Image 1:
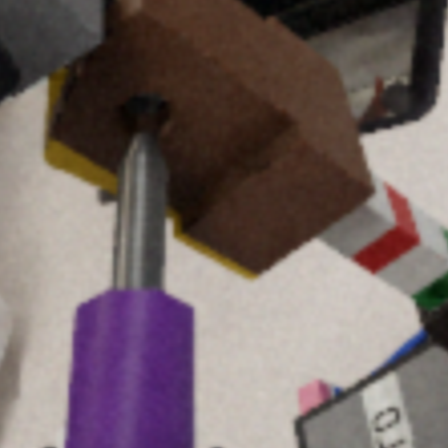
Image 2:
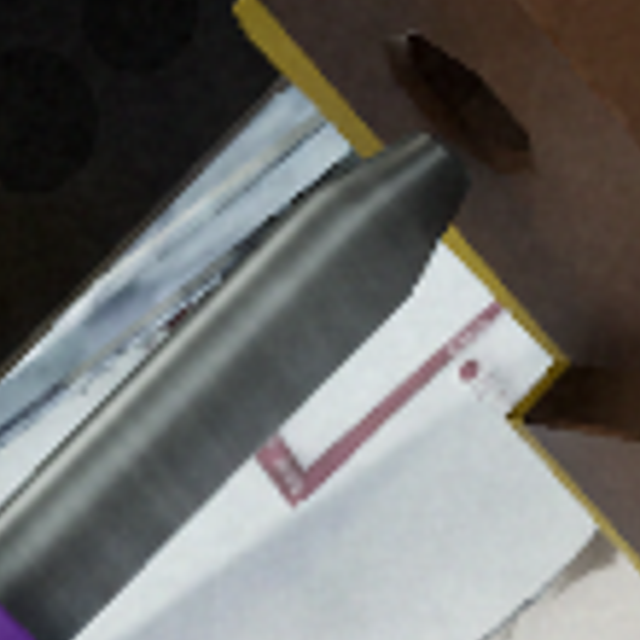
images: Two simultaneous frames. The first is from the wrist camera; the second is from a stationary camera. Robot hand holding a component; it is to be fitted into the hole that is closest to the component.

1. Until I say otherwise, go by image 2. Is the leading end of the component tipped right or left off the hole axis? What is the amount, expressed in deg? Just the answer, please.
right, 1°
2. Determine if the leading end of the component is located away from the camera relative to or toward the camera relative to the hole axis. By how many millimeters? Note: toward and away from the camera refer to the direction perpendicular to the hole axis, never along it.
away, 3.3 mm
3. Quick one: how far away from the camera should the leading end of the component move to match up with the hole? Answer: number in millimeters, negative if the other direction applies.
-3.3
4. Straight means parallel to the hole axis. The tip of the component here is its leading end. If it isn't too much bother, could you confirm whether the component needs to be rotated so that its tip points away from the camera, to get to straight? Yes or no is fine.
Yes
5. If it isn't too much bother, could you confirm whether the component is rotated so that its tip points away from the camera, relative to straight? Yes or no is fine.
No
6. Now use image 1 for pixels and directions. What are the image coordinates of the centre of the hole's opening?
[145, 116]
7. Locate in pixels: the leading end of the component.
[144, 139]
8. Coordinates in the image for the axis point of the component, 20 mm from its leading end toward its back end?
[139, 252]
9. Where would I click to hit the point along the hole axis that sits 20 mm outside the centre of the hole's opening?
[151, 217]
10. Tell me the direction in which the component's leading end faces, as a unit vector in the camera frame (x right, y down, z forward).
[-0.01, -0.78, 0.63]
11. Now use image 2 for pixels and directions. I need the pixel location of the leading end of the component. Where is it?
[447, 154]
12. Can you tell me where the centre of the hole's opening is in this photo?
[460, 103]
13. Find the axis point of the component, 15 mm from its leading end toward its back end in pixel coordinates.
[224, 381]
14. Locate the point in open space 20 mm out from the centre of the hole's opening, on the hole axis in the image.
[172, 411]
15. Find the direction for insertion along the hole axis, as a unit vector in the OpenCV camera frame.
[0.68, -0.72, 0.13]
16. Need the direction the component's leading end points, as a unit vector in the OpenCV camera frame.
[0.70, -0.71, -0.01]
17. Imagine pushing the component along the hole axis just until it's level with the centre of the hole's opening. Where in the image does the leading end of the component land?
[462, 137]
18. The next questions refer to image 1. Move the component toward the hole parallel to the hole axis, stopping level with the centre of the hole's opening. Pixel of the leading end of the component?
[144, 134]
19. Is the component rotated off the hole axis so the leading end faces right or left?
right
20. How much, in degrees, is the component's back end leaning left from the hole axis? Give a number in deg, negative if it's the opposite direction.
+5
